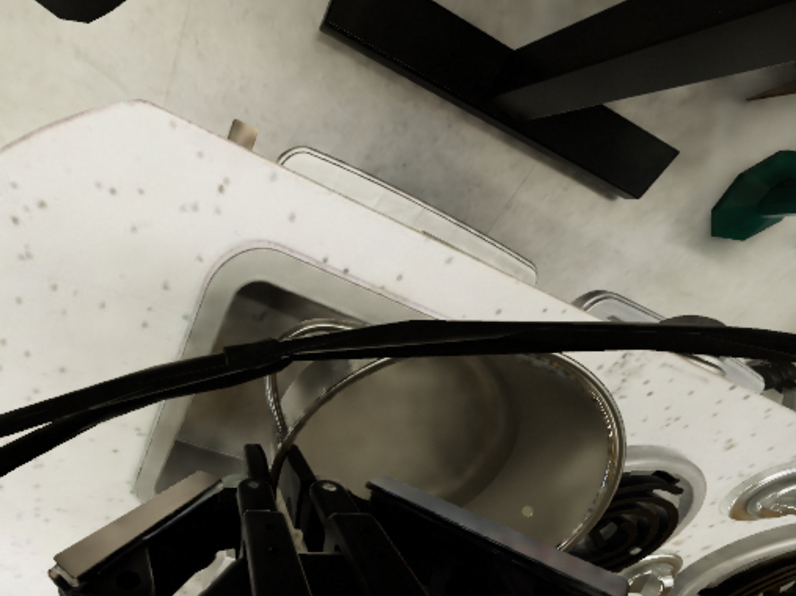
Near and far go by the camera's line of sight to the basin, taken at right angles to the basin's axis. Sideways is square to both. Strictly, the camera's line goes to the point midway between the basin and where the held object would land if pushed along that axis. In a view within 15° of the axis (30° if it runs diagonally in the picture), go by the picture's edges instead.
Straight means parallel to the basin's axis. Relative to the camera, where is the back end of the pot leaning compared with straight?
Toward the camera
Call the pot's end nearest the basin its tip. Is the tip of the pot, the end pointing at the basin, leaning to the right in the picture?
Yes
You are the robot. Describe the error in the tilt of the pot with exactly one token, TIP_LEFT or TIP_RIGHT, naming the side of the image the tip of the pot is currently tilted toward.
TIP_RIGHT
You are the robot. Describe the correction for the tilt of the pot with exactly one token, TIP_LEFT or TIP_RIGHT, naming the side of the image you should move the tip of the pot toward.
TIP_LEFT
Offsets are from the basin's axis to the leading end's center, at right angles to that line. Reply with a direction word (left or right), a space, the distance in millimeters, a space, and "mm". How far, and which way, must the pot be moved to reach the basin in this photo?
left 21.7 mm
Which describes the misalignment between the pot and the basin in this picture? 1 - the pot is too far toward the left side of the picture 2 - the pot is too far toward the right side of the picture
2
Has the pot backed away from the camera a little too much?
No
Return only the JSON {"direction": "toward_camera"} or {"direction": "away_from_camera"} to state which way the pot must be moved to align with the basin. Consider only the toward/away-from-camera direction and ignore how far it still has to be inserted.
{"direction": "away_from_camera"}
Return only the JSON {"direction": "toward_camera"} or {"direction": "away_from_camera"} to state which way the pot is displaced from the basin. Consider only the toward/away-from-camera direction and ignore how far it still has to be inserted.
{"direction": "toward_camera"}
